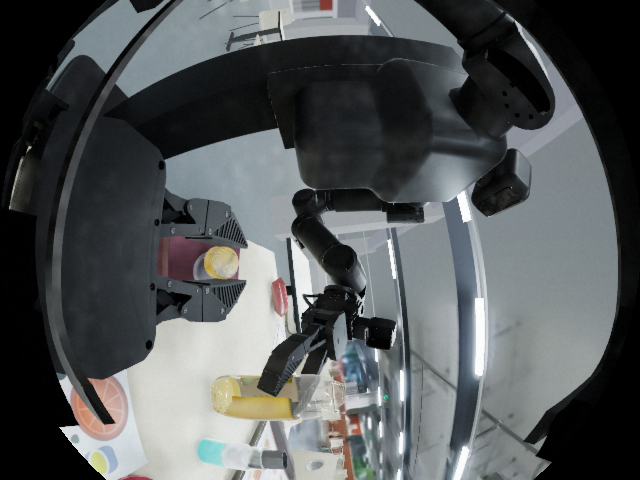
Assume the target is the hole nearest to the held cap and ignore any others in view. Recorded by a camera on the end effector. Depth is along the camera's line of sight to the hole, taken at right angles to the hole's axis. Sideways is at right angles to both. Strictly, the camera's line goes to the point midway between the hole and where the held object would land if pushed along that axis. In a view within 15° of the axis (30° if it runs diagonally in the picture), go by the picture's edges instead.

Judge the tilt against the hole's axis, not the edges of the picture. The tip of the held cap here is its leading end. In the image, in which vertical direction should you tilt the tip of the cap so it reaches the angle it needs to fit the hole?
Up
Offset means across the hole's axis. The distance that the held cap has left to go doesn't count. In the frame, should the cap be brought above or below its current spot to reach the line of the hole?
Below
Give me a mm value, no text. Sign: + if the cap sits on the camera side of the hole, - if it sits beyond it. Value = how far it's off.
6.1
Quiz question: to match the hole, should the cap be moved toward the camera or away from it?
Away from it
